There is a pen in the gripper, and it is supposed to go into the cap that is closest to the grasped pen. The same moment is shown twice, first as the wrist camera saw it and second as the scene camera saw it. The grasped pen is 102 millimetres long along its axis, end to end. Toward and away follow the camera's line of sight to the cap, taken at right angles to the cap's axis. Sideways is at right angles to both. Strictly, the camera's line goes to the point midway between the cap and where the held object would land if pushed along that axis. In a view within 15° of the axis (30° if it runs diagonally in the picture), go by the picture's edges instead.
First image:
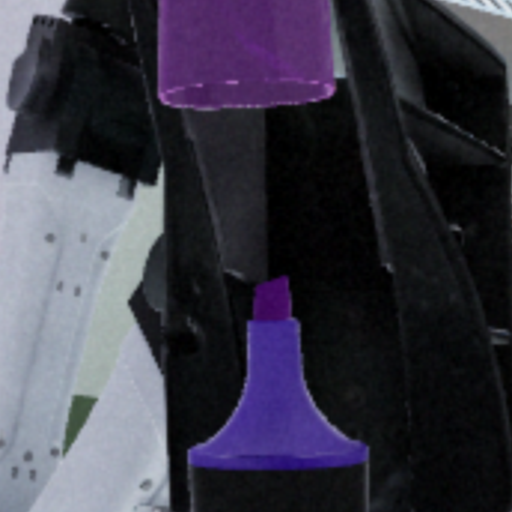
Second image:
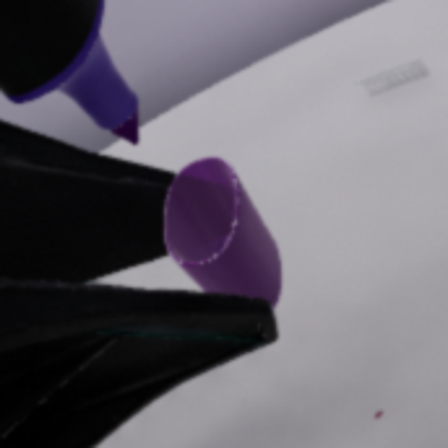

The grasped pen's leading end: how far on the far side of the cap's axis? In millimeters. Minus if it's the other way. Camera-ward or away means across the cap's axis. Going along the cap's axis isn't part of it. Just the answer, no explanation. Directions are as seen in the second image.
-2.8
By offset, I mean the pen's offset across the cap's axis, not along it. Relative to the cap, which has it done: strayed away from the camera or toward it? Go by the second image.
toward
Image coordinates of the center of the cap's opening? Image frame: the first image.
[246, 94]
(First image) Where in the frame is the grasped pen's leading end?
[272, 276]
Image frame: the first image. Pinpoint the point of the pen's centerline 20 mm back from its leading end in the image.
[276, 408]
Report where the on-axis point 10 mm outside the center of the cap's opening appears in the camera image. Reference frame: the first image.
[248, 158]
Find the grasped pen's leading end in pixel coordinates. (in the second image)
[137, 135]
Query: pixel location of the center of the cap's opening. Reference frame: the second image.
[200, 208]
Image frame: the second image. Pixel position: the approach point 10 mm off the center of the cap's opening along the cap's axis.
[180, 180]
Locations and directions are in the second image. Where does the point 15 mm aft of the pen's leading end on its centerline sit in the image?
[91, 80]
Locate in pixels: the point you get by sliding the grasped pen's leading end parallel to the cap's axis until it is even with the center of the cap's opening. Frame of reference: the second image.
[201, 220]
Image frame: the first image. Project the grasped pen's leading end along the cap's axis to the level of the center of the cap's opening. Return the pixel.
[266, 93]
